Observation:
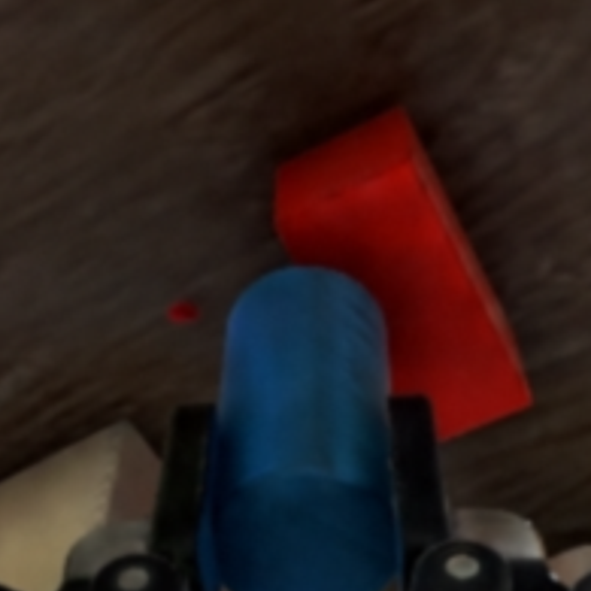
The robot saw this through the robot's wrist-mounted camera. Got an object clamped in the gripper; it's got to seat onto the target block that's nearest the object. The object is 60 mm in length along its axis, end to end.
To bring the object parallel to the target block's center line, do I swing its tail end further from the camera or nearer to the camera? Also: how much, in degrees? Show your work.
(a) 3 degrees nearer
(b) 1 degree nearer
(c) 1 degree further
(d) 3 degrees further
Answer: Leading end at [306, 333]
50 mm back along its center line: [303, 508]
If it were straight, that would be at [304, 493]
The difference has a component of 15.1 px further from the camera
At about 5.26 px/mm, that's 15.1 / 5.26 = 2.9 mm
Its tail end leans asin(2.9 / 50) = 3° that way, so its leading end points nearer to the camera
Final answer: a
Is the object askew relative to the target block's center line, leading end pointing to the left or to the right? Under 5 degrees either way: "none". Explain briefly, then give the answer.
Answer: Leading end at [306, 333]
50 mm back along its center line: [303, 508]
If it were straight, that would be at [304, 493]
The difference has a component of 2.2 px to the left
At about 6.52 px/mm, that's 2.2 / 6.52 = 0.3 mm
Its tail end leans asin(0.3 / 50) = 0° that way
Final answer: none
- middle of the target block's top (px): [407, 319]
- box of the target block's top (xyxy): [270, 159, 534, 458]
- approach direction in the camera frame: [0.07, -0.53, 0.84]
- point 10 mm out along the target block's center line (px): [410, 345]
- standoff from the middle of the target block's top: 6.5 mm
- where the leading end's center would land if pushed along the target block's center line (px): [306, 317]
